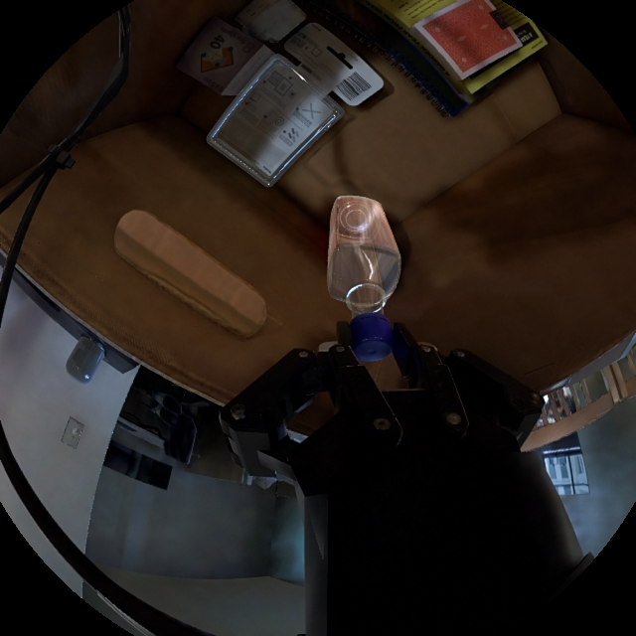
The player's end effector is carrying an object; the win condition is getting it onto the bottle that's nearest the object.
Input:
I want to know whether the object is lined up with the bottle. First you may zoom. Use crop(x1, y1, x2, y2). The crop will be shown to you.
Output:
crop(300, 260, 400, 360)
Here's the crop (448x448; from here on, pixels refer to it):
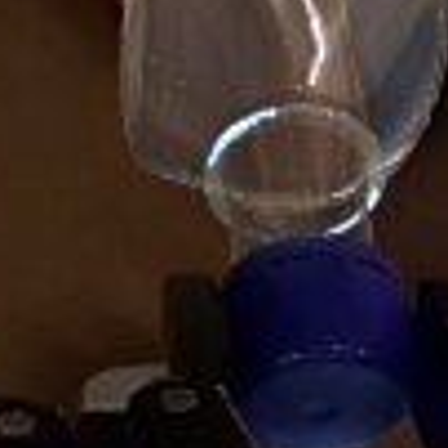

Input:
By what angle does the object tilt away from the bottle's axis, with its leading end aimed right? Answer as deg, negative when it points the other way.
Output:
-1

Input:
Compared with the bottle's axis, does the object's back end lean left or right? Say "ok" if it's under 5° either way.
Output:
ok

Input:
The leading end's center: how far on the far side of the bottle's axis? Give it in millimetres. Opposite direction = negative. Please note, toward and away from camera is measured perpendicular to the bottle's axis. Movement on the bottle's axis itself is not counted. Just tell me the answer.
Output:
0

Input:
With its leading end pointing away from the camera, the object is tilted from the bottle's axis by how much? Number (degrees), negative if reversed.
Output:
-4

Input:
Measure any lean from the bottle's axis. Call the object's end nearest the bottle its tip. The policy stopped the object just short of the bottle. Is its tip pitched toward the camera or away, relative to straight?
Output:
Its tip is pitched toward the camera.
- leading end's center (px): (308, 293)
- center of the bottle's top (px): (302, 257)
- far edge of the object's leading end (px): (313, 347)
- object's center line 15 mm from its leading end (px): (317, 372)
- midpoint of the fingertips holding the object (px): (314, 327)
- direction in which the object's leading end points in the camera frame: [0.04, -0.77, 0.64]
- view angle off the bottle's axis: 47°
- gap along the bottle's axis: 8 mm
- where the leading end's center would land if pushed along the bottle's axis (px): (305, 255)
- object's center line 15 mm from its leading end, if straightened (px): (315, 369)
